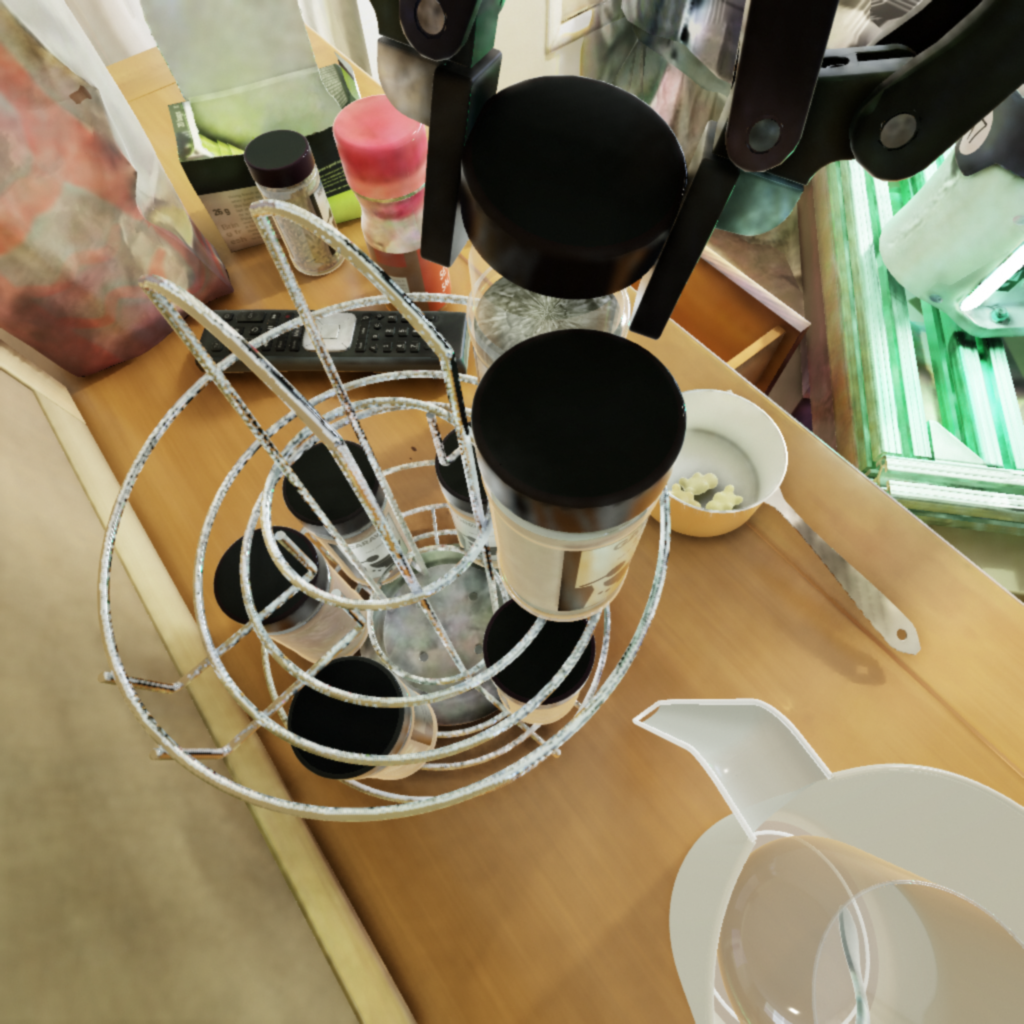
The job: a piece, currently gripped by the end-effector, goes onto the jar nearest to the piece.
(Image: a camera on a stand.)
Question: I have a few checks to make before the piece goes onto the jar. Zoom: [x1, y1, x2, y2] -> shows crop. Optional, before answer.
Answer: [290, 30, 720, 460]
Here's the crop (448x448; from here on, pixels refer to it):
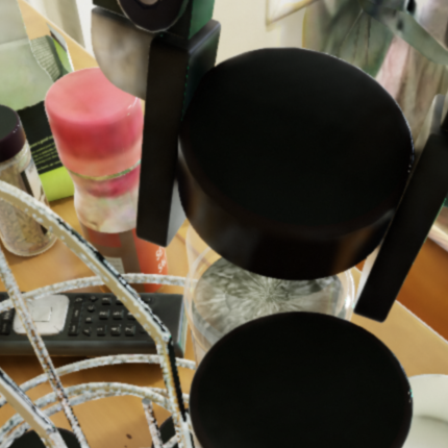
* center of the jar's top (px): x=269, y=284
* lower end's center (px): x=286, y=188
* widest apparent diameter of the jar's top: 173 px
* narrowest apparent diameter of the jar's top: 129 px
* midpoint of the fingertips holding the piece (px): x=266, y=265
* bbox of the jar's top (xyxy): [183, 223, 356, 353]
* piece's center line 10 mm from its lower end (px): x=296, y=147
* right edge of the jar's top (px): x=356, y=286
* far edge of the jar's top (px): x=271, y=223
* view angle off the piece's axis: 45°
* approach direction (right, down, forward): [0.04, 0.43, 0.90]
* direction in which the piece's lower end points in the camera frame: [-0.09, 0.28, 0.96]
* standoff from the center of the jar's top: 30.6 mm
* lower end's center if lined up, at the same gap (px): x=272, y=174
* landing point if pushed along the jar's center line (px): x=281, y=297

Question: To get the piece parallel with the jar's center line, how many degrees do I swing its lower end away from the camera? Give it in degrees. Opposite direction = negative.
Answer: -8

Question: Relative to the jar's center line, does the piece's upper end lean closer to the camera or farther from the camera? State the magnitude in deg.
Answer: closer, 8°

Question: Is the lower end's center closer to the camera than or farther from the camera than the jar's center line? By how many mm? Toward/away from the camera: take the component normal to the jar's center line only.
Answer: closer, 4.3 mm

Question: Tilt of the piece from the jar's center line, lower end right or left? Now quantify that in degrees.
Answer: left, 8°

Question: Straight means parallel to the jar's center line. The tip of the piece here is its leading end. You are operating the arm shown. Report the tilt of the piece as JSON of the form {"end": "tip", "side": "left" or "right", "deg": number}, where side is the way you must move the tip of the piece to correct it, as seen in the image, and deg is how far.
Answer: {"end": "tip", "side": "right", "deg": 8}
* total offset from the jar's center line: 5.4 mm
